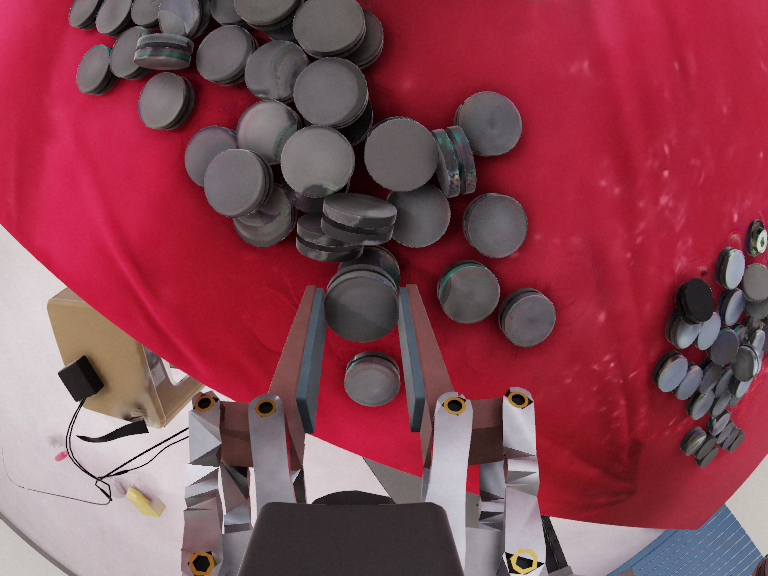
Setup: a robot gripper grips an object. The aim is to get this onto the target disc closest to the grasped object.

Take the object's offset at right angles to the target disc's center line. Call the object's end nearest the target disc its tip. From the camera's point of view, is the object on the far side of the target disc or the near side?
The far side

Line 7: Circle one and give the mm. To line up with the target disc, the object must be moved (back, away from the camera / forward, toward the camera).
Forward, toward the camera, 2 mm

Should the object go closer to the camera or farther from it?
Closer

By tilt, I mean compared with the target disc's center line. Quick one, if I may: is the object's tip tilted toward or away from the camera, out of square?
Toward

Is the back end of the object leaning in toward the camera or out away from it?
away

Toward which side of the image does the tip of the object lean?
Left

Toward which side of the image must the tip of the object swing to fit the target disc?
Right

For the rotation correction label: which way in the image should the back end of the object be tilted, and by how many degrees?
Left, 4.2°

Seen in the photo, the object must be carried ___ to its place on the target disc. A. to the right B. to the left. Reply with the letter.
A

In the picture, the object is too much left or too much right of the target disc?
Too much left
